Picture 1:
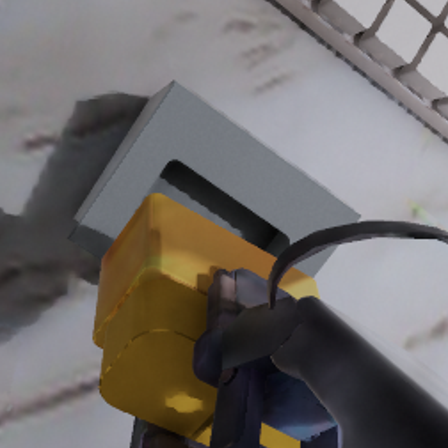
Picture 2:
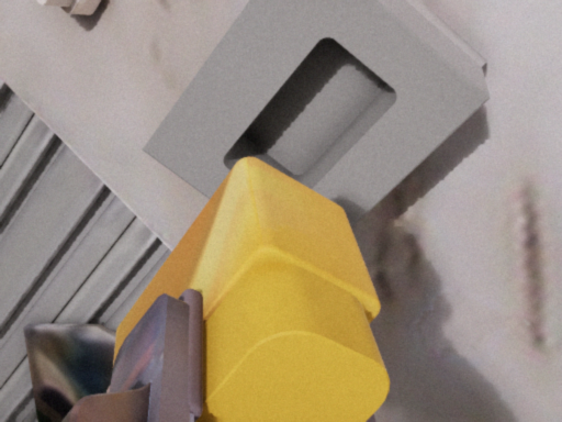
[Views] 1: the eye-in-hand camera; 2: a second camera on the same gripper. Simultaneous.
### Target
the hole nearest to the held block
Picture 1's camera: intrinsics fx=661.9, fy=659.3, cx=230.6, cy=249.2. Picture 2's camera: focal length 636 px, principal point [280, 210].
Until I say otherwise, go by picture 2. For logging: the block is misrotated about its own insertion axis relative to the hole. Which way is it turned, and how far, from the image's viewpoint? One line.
counterclockwise 2 degrees
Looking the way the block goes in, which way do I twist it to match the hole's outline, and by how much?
Clockwise, 2°
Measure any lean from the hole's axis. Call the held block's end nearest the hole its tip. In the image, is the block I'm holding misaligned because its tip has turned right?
No
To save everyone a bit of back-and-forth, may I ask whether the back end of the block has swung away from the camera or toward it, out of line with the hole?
Toward
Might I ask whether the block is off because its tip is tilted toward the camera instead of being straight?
No
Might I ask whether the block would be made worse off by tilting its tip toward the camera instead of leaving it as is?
No
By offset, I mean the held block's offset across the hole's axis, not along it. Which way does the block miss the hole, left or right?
left
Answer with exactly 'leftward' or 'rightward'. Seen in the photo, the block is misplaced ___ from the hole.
leftward
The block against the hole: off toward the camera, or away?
away
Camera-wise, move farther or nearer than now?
Nearer
